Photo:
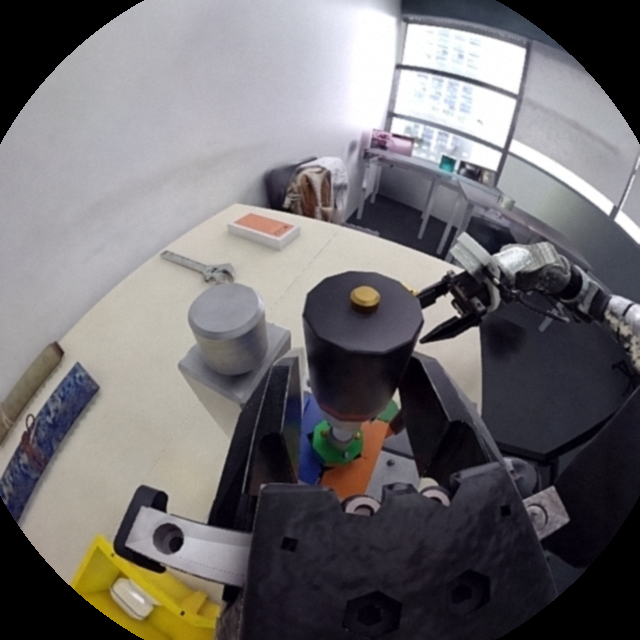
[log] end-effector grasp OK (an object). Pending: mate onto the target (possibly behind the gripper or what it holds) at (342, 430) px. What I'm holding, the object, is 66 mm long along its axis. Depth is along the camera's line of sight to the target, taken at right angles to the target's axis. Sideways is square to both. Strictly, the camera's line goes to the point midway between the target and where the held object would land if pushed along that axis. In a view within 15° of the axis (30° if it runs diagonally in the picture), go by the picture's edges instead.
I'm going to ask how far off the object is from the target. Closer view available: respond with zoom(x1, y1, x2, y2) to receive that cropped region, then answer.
zoom(280, 330, 410, 460)
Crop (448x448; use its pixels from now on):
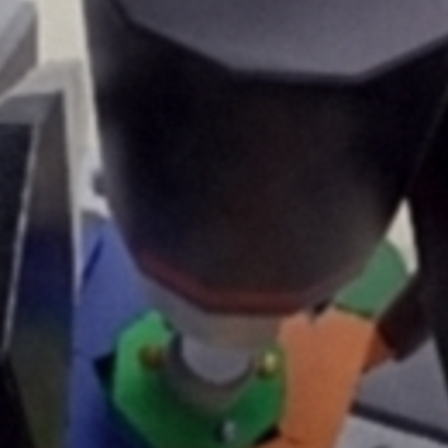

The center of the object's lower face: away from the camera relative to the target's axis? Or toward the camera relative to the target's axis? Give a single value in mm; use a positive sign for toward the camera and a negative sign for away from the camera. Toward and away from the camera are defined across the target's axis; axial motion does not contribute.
-6.1

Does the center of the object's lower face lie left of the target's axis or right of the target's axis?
Left

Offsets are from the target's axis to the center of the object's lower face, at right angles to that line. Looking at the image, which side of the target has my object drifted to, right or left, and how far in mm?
Left, 3.4 mm

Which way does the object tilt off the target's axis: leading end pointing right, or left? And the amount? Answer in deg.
Right, 7 degrees

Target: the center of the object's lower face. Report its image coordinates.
(242, 248)

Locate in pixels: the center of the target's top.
(216, 348)

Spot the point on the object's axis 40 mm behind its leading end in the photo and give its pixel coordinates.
(269, 75)

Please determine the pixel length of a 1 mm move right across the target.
6.3

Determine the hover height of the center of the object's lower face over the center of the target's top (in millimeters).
23.4 mm

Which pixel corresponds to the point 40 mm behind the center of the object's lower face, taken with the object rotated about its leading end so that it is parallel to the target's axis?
(316, 82)

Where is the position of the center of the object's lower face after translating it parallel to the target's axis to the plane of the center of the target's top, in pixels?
(214, 307)
